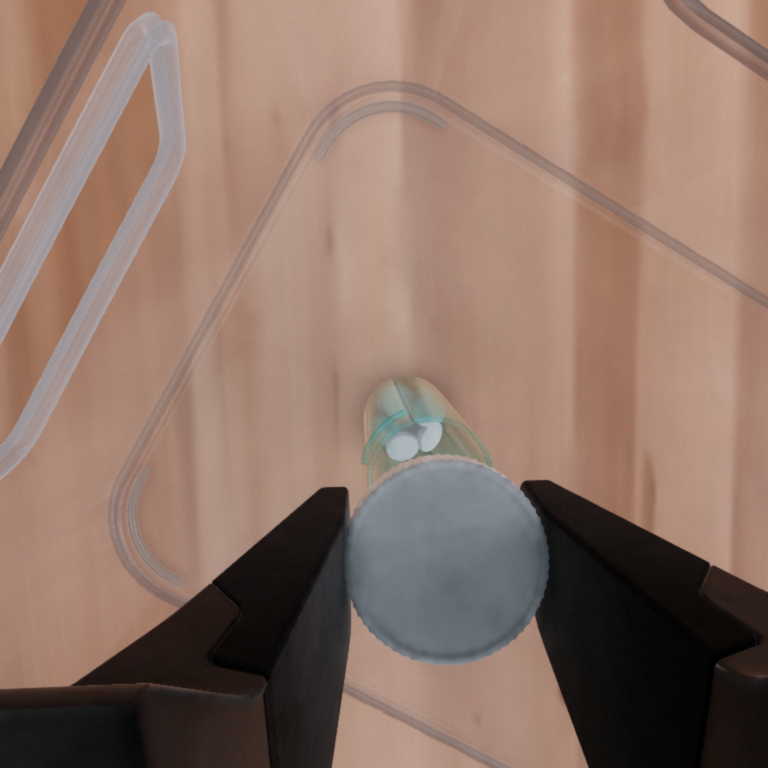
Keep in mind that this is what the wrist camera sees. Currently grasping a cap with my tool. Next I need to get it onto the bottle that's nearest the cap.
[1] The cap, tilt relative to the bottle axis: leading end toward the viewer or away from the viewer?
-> away
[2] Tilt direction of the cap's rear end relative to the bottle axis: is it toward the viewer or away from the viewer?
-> toward
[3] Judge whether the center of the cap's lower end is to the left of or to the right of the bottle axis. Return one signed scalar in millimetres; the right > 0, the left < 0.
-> -2.1
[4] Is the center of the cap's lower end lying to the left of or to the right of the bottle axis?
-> left
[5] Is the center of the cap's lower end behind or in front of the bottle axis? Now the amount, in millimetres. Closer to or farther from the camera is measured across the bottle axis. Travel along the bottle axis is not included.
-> behind, 0.3 mm
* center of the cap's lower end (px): (442,551)
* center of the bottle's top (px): (430,479)
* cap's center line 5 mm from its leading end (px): (445,560)
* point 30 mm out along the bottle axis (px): (453,537)
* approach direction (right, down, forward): [-0.04, -0.14, 0.99]
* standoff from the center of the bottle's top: 32.4 mm
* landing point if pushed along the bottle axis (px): (420,485)
